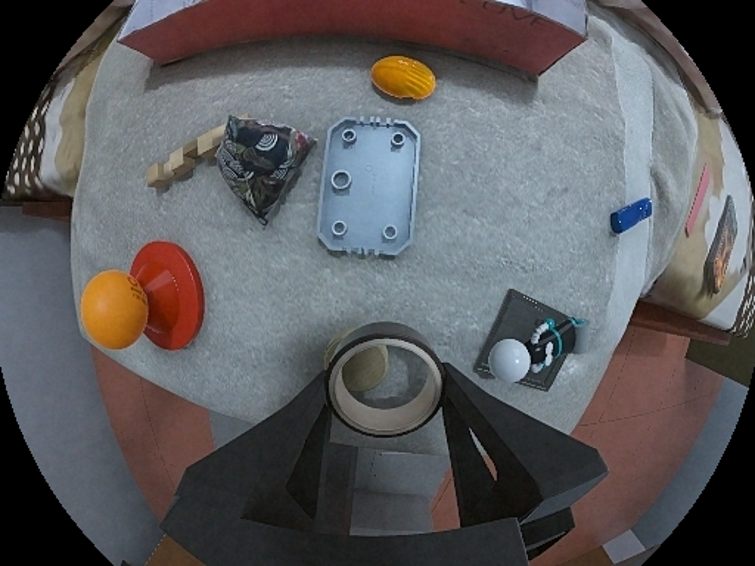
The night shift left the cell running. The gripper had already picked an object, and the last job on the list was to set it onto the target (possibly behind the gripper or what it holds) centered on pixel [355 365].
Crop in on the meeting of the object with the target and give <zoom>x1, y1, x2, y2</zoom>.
<zoom>270, 250, 510, 490</zoom>
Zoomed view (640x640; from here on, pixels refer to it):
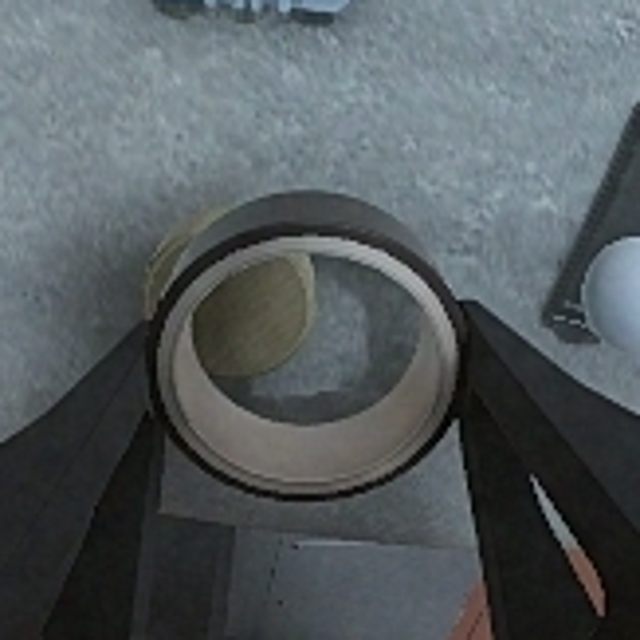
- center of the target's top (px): [227, 307]
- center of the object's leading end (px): [306, 328]
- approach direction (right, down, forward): [0.01, -0.13, 0.99]
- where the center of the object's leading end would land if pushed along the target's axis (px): [305, 304]
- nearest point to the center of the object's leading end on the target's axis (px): [222, 331]

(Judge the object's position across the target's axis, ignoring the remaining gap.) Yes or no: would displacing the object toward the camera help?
No

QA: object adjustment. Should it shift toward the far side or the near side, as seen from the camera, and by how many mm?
Far side, 1.8 mm
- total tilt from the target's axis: 1°
